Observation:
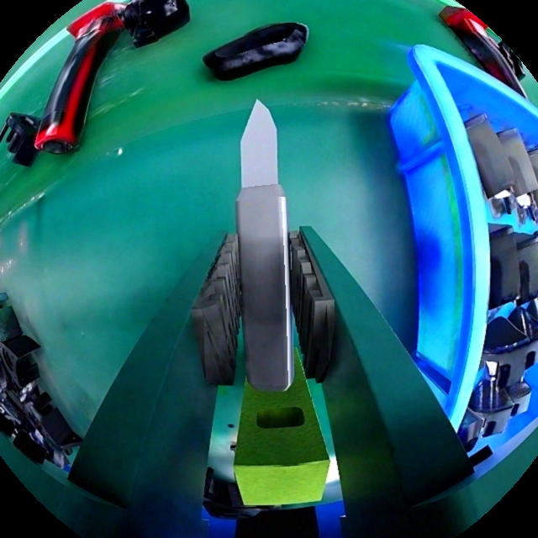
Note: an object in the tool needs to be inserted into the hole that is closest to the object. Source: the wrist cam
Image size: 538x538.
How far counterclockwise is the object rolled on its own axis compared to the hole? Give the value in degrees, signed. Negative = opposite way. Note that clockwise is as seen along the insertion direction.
-11

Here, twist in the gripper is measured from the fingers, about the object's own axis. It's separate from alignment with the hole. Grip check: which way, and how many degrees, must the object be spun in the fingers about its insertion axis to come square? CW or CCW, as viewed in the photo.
CCW 10°

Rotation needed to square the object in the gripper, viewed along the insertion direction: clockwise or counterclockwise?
Counterclockwise

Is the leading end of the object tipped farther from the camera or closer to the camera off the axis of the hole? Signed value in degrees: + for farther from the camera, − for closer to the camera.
-1

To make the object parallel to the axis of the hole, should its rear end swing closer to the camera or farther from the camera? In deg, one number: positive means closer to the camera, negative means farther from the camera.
1

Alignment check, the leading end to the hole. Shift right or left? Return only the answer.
Right

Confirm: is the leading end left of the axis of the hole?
Yes

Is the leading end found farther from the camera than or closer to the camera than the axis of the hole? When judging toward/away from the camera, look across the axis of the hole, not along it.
Farther

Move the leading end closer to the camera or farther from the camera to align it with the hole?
Closer

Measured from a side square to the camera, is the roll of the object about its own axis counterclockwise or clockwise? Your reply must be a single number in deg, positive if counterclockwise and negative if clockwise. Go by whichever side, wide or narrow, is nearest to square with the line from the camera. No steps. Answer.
-12

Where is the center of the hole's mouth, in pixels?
(280, 417)

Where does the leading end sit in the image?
(271, 385)

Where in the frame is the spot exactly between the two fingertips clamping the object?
(265, 261)

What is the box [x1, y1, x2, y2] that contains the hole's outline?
[256, 406, 306, 428]

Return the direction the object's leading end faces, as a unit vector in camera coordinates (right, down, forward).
[0.05, 1.00, 0.08]

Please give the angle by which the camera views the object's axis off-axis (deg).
56 degrees

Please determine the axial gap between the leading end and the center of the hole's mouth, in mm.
16.5 mm

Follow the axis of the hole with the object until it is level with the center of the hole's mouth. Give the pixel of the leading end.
(272, 414)
